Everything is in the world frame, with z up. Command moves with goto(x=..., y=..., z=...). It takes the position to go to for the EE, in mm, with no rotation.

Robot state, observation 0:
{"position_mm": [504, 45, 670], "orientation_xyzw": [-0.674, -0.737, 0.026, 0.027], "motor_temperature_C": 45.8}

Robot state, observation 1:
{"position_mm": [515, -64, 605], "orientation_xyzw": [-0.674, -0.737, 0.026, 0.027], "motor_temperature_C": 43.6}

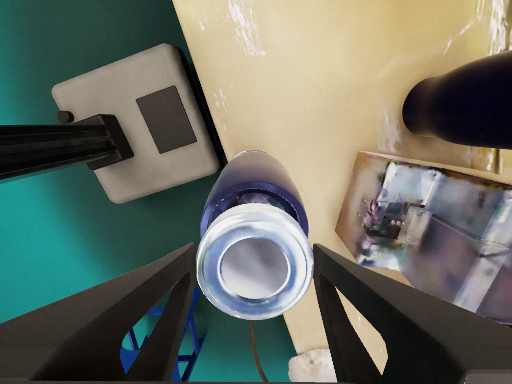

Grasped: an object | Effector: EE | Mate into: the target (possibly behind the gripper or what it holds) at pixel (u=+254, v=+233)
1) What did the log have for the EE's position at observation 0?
[504, 45, 670]

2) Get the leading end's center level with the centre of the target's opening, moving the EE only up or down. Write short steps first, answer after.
Now at [515, -64, 605]
Move by [0, 0, -24]
x: 515 + 0 = 515
y: -64 + 0 = -64
z: 605 - 24 = 581
=> goto(x=515, y=-64, z=581)

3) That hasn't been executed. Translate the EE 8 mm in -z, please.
goto(x=515, y=-64, z=597)
